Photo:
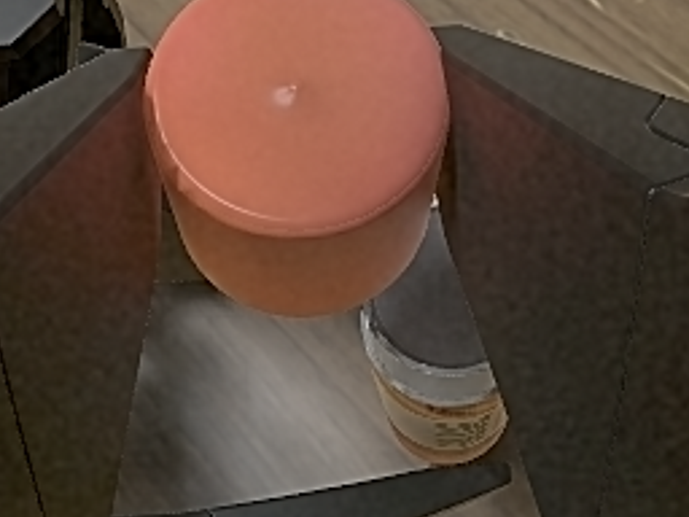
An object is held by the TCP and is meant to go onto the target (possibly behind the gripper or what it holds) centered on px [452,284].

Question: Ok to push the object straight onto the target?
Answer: Not yet. Swing the object's upper end 6° to the left, pivoting on its bottom. Shift the object 15.6 mm to the right and 4.2 mm toward the viewer. Then slide it straight on.
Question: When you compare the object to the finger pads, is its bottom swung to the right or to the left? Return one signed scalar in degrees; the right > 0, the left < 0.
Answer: 1
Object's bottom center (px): [302, 194]
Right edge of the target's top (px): [544, 266]
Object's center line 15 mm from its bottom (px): [299, 134]
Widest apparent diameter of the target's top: 185 px
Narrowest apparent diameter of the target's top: 175 px
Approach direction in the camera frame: [0.18, 0.47, 0.86]
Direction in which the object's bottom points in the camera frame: [0.08, 0.49, 0.87]
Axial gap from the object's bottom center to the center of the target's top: 30.3 mm
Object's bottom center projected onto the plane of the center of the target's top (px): [331, 275]
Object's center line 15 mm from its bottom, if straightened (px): [282, 137]
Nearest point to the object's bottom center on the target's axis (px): [453, 204]
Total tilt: 6°
